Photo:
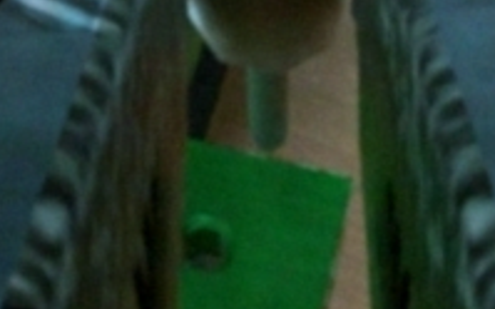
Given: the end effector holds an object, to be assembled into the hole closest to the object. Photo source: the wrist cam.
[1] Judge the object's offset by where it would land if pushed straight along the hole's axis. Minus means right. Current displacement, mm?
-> -8.4 mm
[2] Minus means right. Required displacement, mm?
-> 8.4 mm
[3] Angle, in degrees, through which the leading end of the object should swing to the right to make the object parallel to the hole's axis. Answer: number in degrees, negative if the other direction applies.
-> -1
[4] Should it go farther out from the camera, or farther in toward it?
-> Farther in toward the camera, 6.8 mm.
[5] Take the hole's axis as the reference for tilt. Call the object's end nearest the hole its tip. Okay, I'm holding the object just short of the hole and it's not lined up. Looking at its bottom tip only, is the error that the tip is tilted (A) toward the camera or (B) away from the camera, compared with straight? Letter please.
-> B
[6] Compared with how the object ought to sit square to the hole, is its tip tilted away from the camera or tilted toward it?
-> Away from the camera
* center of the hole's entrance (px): (203, 245)
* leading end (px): (269, 146)
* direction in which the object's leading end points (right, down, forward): [0.06, 0.47, 0.88]
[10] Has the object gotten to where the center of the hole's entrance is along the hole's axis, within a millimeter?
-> no
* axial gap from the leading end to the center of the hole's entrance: 13.3 mm
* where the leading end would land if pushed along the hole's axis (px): (268, 193)
